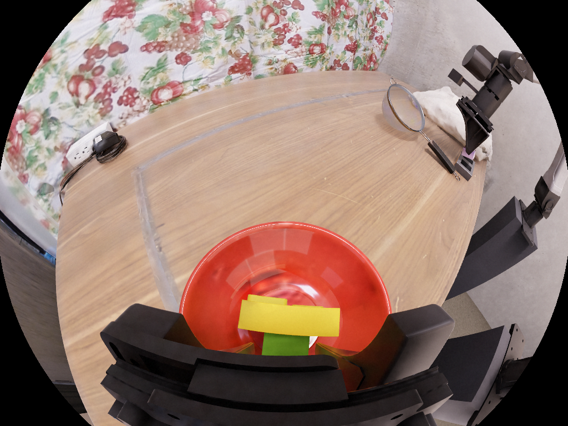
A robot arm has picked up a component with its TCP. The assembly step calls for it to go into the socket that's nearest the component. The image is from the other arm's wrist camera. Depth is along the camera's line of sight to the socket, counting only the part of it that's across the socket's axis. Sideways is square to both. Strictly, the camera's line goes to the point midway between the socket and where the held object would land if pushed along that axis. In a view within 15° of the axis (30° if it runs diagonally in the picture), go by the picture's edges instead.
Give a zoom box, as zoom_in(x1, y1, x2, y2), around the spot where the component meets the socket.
zoom_in(420, 120, 520, 220)
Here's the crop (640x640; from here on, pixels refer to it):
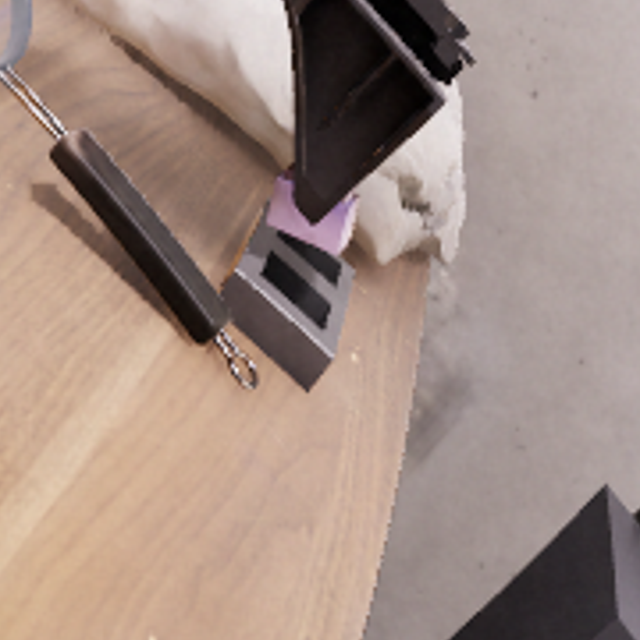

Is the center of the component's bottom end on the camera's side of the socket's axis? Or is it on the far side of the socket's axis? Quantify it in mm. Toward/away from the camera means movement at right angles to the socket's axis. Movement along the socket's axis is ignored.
Hard to tell from this view: somewhere between 6.0 mm to the camera's side and 14.0 mm to the far side. I'd look again from closer, or from another side.

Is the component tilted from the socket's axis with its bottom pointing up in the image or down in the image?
Down
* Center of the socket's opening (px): [297, 289]
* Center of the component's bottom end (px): [308, 232]
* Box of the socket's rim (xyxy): [260, 249, 331, 332]
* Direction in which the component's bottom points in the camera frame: [0.12, 0.79, 0.60]
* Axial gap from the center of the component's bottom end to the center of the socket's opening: 19.6 mm
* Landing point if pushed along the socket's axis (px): [283, 269]
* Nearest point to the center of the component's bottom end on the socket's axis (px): [323, 252]
